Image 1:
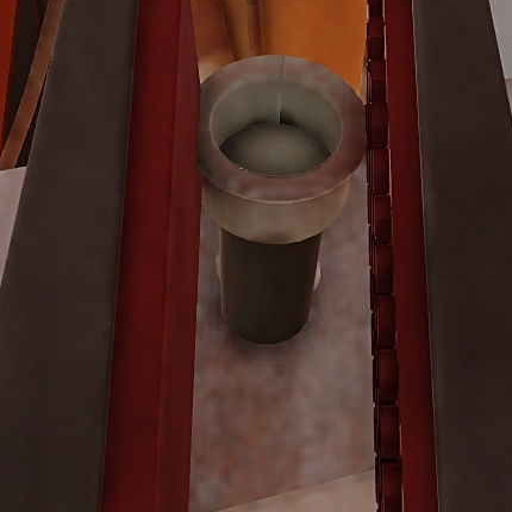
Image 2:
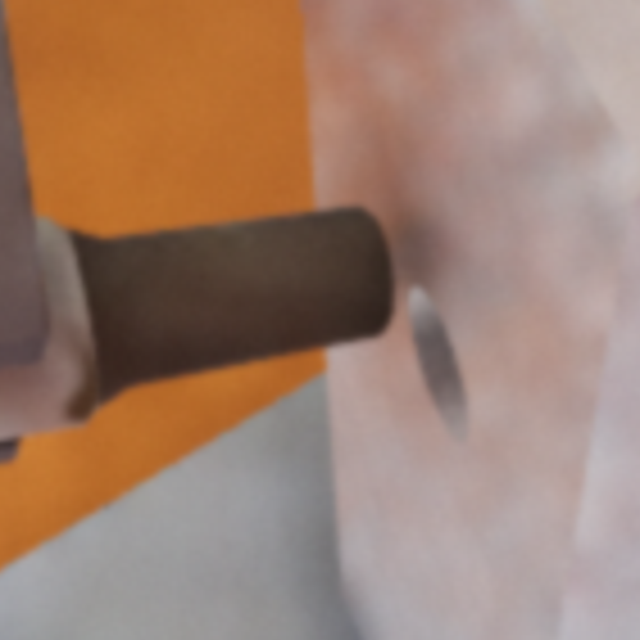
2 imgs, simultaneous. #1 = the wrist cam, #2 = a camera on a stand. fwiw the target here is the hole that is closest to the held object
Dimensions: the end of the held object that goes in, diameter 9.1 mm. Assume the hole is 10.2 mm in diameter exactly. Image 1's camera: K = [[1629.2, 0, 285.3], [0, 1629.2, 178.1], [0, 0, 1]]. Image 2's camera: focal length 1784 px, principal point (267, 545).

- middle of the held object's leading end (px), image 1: (265, 310)
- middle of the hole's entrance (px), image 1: (268, 267)
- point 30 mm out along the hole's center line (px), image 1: (309, 32)
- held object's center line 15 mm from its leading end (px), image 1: (271, 214)
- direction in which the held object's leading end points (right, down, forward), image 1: [-0.04, 0.61, 0.79]
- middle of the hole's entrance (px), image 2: (438, 365)
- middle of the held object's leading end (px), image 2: (377, 270)
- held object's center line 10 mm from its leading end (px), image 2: (220, 296)
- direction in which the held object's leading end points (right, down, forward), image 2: [0.97, -0.19, 0.16]
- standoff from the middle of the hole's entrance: 1.6 mm
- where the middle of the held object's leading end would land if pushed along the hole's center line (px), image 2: (402, 262)
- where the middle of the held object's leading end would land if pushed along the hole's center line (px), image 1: (263, 321)

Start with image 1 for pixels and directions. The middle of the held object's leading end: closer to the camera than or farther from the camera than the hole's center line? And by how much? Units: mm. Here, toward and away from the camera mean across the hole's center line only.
6.8 mm closer

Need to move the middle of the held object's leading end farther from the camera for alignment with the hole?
yes

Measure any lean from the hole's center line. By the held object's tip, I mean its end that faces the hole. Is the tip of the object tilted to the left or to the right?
The tip is tilted to the right.

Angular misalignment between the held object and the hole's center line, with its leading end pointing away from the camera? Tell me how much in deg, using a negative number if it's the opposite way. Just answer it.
+7

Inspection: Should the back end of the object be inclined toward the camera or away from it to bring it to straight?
The back end should be inclined 7° away from the camera.

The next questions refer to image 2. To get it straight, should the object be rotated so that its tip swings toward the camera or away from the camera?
Toward the camera

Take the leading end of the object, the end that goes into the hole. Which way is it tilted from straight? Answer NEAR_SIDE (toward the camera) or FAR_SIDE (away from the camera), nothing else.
FAR_SIDE

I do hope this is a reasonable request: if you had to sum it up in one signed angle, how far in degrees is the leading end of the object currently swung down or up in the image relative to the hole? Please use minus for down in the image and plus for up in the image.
-8°

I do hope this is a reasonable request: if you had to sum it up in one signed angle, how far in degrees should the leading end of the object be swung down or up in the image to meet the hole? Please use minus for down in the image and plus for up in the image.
+8°
